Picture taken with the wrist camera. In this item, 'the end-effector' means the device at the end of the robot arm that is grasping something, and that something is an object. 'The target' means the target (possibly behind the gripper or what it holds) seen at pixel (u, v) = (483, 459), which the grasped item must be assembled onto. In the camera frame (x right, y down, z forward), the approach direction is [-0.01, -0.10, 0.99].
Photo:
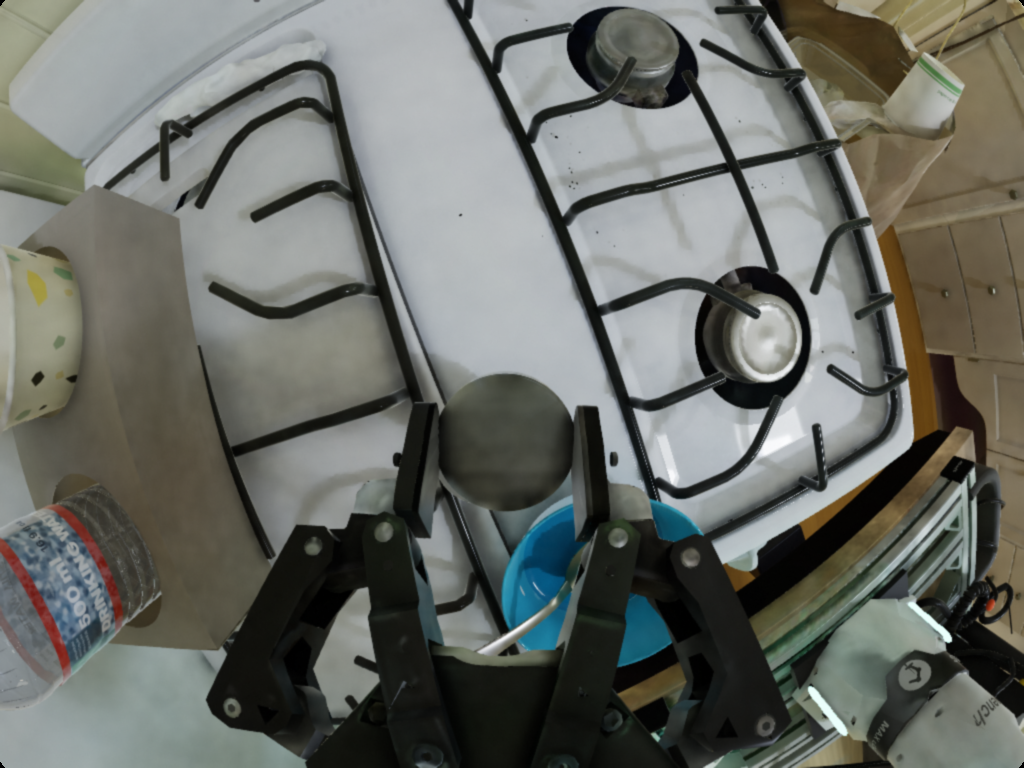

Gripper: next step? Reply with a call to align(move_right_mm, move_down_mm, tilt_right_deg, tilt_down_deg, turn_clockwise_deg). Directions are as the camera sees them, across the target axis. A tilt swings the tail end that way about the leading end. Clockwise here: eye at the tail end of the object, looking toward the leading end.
align(-8.5, 12.1, 0, 1, 0)
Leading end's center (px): (505, 436)
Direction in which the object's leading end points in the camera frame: [-0.01, -0.09, 1.00]
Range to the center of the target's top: 16.7 cm
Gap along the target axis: 14 mm
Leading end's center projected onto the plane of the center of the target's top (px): (505, 427)
